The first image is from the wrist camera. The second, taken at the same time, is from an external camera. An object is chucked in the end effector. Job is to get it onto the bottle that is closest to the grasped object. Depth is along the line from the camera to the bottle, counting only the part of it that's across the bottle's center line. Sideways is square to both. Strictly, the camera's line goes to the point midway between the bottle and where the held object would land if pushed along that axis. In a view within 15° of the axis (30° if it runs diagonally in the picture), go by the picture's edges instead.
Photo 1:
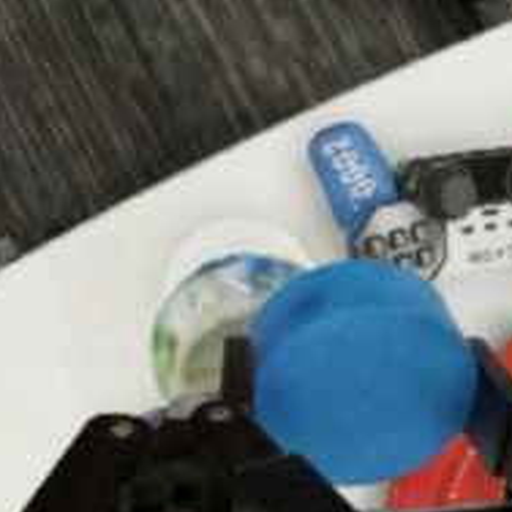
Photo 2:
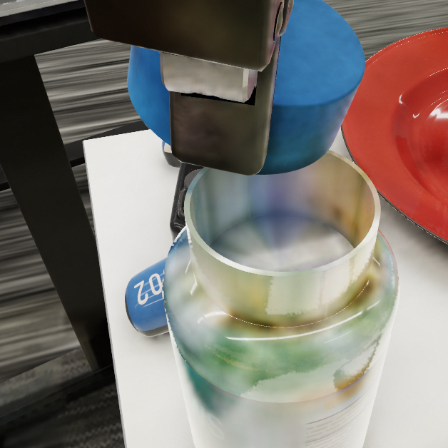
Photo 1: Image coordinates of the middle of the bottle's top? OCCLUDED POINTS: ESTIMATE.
[257, 392]
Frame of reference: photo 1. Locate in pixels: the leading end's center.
[351, 355]
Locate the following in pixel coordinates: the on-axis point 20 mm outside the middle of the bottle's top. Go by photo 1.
[262, 422]
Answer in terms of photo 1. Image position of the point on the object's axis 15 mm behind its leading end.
[360, 389]
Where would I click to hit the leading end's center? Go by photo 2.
[237, 96]
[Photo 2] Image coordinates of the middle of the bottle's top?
[282, 201]
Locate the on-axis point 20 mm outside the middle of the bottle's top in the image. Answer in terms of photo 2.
[283, 140]
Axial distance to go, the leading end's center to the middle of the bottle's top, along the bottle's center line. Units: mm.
15 mm
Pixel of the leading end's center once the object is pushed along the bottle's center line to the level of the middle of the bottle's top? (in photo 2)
[239, 138]
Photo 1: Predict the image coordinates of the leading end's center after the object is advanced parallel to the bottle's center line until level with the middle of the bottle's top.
[340, 338]
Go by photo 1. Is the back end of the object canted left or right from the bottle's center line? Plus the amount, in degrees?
7° left
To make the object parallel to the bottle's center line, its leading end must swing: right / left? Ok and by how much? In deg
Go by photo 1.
7° left
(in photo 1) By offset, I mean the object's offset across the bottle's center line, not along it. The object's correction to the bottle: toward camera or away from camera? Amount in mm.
Away from camera, 7 mm.
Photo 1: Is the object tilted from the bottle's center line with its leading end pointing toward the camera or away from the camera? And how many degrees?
15° toward
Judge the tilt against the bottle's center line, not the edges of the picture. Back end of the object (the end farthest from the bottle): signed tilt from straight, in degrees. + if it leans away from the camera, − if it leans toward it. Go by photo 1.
15°
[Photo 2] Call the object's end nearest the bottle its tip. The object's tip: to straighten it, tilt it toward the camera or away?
Toward, by 5°.
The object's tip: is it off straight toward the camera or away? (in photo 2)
Away, by 5°.
